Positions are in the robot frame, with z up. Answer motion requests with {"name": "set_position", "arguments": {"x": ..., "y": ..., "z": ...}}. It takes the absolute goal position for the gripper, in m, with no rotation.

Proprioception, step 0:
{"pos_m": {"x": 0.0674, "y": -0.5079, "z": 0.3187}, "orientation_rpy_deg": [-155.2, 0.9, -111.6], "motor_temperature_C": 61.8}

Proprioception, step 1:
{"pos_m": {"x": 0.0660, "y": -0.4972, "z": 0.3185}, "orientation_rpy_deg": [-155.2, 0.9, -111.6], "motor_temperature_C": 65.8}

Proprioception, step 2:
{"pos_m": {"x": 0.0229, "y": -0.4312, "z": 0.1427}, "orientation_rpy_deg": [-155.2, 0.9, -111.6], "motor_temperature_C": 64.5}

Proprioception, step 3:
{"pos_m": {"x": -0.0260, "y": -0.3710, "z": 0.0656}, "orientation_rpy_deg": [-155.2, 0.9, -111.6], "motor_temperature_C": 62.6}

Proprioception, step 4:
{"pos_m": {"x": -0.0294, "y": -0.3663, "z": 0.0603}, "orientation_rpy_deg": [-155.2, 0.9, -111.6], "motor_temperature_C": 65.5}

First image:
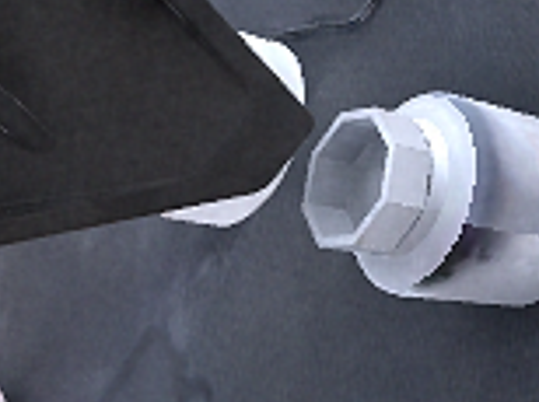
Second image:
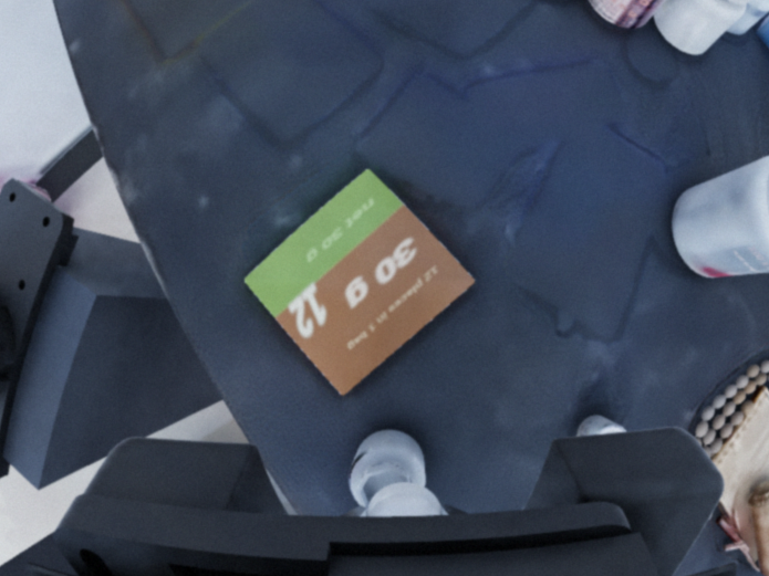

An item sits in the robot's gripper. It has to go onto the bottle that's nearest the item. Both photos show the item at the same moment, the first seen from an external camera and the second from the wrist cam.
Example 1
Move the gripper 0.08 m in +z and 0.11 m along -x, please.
{"name": "set_position", "arguments": {"x": -0.1394, "y": -0.3663, "z": 0.1403}}

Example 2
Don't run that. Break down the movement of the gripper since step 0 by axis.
{"x": -0.0968, "y": 0.1416, "z": -0.2584}

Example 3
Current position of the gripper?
{"x": -0.0294, "y": -0.3663, "z": 0.0603}

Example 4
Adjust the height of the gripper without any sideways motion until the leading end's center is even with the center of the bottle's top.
{"name": "set_position", "arguments": {"x": -0.0294, "y": -0.3663, "z": 0.0470}}
